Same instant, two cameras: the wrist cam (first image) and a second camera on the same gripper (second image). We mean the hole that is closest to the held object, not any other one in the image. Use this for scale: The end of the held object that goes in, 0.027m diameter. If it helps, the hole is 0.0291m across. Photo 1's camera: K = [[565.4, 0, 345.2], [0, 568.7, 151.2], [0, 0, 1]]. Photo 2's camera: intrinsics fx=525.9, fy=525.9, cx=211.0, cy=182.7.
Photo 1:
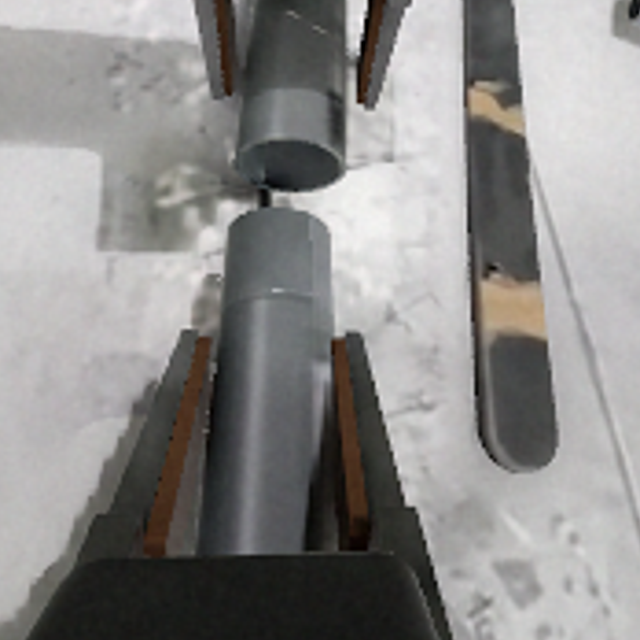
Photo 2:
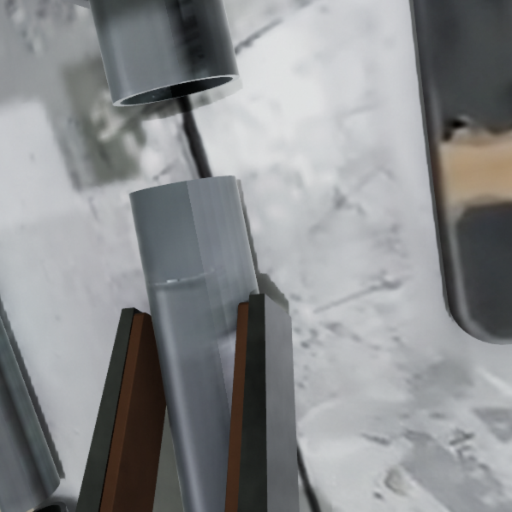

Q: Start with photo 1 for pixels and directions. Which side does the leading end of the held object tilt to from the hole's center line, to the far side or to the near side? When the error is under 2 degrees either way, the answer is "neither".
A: Far side
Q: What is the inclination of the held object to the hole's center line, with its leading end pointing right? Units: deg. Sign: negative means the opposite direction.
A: -1
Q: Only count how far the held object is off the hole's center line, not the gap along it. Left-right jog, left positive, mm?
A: -1.8 mm
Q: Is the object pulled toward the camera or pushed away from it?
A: pulled
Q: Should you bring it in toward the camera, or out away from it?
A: Out away from it
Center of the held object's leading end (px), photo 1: (279, 236)
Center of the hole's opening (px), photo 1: (290, 165)
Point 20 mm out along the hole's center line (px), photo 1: (286, 230)
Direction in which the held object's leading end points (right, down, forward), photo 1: [-0.03, -0.77, 0.64]
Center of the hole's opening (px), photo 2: (176, 89)
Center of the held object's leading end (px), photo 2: (182, 185)
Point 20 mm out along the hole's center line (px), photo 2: (194, 166)
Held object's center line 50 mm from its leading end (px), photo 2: (216, 387)
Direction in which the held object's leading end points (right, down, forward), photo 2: [-0.17, -0.98, 0.07]
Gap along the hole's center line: 23.8 mm
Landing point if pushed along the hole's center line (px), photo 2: (160, 91)
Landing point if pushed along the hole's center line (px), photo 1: (284, 156)
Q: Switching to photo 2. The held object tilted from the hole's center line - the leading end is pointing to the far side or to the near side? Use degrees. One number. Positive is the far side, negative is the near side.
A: +8
